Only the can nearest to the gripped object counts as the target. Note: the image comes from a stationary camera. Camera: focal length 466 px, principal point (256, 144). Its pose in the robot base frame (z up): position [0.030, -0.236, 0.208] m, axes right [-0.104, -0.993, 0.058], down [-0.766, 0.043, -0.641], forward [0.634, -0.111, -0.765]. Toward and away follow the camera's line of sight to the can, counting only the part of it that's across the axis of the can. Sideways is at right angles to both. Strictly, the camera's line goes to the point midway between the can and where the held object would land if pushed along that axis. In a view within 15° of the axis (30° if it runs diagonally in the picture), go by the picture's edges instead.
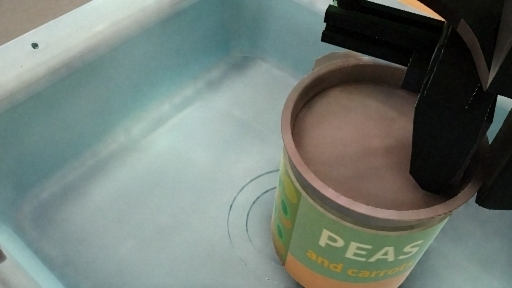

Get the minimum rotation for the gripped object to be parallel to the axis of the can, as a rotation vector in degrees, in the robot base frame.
[2, 2, 0]
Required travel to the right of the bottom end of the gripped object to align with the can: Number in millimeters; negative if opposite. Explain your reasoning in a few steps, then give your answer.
Lower end at (376, 147), can at (373, 154)
Gap along the axis ≈ 4.8 mm
Pushed straight in, it lands at (373, 156)
Its miss has a component of 0.1 px to the left
Scale that way ≈ 2.96 px/mm
Offset = 0.1 / 2.96 = 0.0 mm
Answer: 0.0
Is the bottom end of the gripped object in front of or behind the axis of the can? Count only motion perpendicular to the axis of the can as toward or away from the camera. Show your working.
Lower end at (376, 147), can at (373, 154)
Gap along the axis ≈ 4.8 mm
Pushed straight in, it lands at (373, 156)
Its miss has a component of 1.7 px toward the viewer
Scale that way ≈ 2.14 px/mm
Offset = 1.7 / 2.14 = 0.8 mm
Answer: in front
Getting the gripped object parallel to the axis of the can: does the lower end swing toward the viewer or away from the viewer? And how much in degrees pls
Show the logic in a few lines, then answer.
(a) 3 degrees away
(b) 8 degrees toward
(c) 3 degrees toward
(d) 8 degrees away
Lower end at (376, 147)
10 mm back along its center line: (383, 128)
If it were straight, that would be at (384, 127)
The difference has a component of 1.2 px toward the viewer
At about 2.19 px/mm, that's 1.2 / 2.19 = 0.5 mm
Its upper end leans asin(0.5 / 10) = 3° that way, so its lower end points away from the viewer
Answer: c
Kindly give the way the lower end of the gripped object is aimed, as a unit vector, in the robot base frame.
[0.04, -0.04, -1.00]
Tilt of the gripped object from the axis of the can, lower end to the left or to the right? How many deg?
right, 1 degree
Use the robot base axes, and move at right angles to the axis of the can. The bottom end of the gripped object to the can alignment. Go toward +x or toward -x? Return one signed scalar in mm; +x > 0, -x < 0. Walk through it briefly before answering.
Move to the right ≈ 0.0 mm, along [-0.52, -0.85, 0.00]
Move away from the viewer ≈ 0.8 mm, along [0.85, -0.52, 0.00]
x: 0.0 × -0.52 + 0.8 × 0.85 = 0.7 mm
Answer: 0.7
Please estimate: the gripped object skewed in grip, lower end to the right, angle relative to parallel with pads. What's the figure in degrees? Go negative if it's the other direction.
-1
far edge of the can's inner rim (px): (395, 100)
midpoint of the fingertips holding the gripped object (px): (469, 168)
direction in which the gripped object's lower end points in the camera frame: [-0.02, 0.61, 0.80]
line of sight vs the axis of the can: 42 degrees
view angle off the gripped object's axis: 40 degrees
